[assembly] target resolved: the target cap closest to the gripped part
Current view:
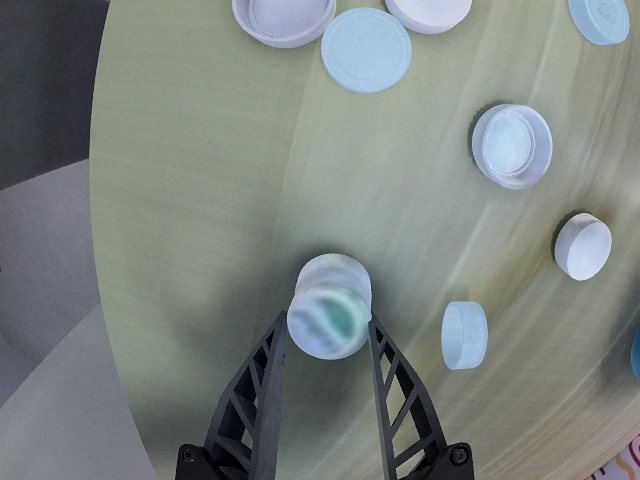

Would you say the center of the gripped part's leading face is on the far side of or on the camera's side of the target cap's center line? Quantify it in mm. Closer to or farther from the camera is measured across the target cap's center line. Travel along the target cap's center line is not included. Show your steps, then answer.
Leading end at (331, 309), target cap at (332, 301)
Gap along the axis ≈ 6.5 mm
Pushed straight on, it lands at (332, 300)
Its miss has a component of 0.6 px towards the camera
Scale that way ≈ 1.87 px/mm
Offset = 0.6 / 1.87 = 0.3 mm
Answer: 0.3 mm to the camera's side
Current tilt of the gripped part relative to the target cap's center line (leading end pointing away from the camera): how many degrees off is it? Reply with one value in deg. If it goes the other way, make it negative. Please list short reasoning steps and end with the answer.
If it were straight, the gripped part would be seen about 36° from end-on
It's seen about 24° from end-on
Its tail end leans 36 - 24 = 12° towards the camera, so its leading end points away from the camera
Answer: 12
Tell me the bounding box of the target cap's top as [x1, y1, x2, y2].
[294, 267, 370, 330]
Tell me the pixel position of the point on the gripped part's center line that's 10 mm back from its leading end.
(329, 319)
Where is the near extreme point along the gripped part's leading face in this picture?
(335, 272)
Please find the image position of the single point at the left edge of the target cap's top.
(294, 297)
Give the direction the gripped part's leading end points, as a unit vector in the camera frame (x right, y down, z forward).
[0.10, -0.20, 0.97]
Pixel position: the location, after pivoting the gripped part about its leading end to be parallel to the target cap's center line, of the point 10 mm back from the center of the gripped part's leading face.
(330, 324)
